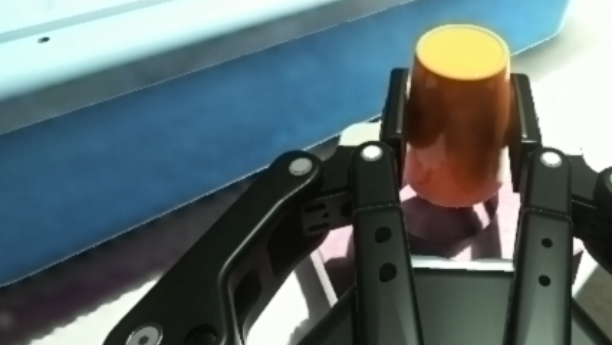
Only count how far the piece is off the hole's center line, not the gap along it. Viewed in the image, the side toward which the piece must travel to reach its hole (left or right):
Left

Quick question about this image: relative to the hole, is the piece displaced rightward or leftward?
It's displaced rightward.

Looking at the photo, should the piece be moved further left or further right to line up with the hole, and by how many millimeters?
Further left, 4 mm
